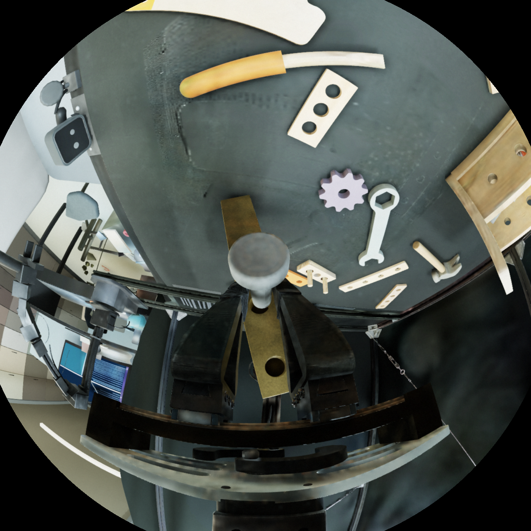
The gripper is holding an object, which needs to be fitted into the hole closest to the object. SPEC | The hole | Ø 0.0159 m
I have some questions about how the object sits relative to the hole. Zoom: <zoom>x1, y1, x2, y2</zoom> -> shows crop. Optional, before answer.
<zoom>210, 250, 310, 350</zoom>
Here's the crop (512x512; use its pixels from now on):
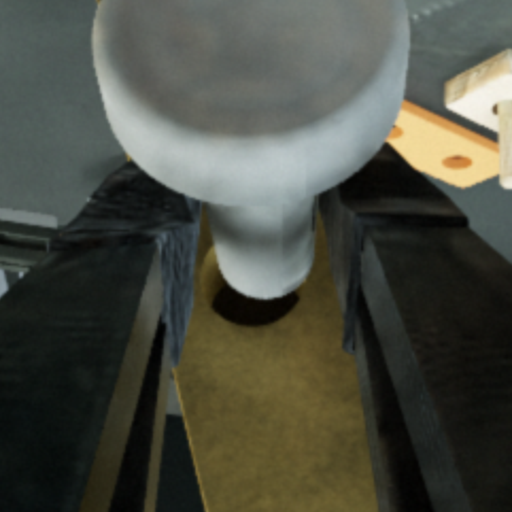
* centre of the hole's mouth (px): [252, 276]
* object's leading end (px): [265, 255]
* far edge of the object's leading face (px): [262, 213]
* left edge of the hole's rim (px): [200, 280]
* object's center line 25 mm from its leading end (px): [259, 169]
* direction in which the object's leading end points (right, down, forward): [0.01, 0.57, 0.82]
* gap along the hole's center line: 8.0 mm
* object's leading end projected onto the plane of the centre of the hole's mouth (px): [266, 274]
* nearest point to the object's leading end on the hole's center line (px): [250, 258]
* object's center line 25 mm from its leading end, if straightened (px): [261, 182]
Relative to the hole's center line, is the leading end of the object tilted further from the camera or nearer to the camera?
nearer
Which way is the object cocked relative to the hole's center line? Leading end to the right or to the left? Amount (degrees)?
0.2 degrees right
